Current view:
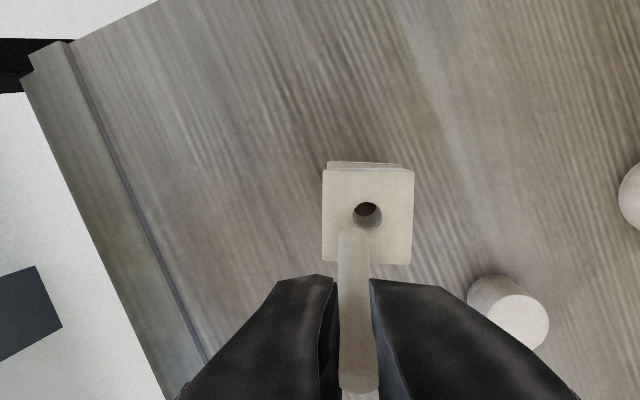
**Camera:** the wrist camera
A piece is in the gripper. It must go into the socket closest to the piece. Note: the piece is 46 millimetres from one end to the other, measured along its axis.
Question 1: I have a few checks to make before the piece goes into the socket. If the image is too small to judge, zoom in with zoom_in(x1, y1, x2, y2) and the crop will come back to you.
zoom_in(250, 180, 400, 330)
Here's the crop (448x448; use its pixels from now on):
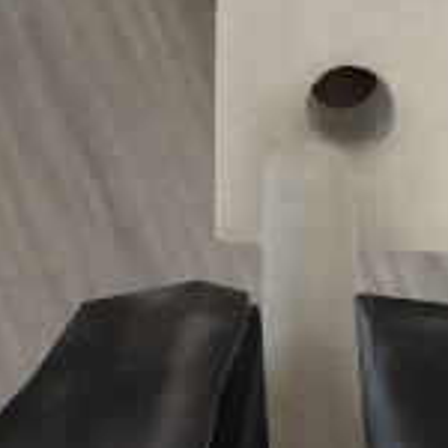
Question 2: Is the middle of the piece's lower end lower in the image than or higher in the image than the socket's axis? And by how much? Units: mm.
Lower, 5 mm
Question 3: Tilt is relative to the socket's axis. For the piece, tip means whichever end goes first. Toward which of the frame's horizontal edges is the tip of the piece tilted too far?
Toward the top edge
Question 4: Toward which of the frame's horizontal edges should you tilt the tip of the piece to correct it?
Toward the bottom edge
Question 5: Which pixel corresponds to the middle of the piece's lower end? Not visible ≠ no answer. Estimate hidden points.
(307, 172)
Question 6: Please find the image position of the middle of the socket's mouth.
(350, 109)
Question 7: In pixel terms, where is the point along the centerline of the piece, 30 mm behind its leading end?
(316, 402)
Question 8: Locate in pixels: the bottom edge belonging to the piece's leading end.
(306, 205)
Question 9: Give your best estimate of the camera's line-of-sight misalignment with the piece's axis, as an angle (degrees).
37°
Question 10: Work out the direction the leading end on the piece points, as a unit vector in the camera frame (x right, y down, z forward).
[0.06, -0.51, 0.86]
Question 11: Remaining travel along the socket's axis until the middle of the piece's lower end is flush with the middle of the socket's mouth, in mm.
Hard to tell when looking along the axis: about 4 to 17 mm. A look from the side would settle it.
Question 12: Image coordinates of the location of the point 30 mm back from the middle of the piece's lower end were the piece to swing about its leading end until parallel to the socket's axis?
(304, 262)
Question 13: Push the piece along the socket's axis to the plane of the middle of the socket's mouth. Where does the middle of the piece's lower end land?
(307, 158)
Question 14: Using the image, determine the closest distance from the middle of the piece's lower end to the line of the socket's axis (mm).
7 mm
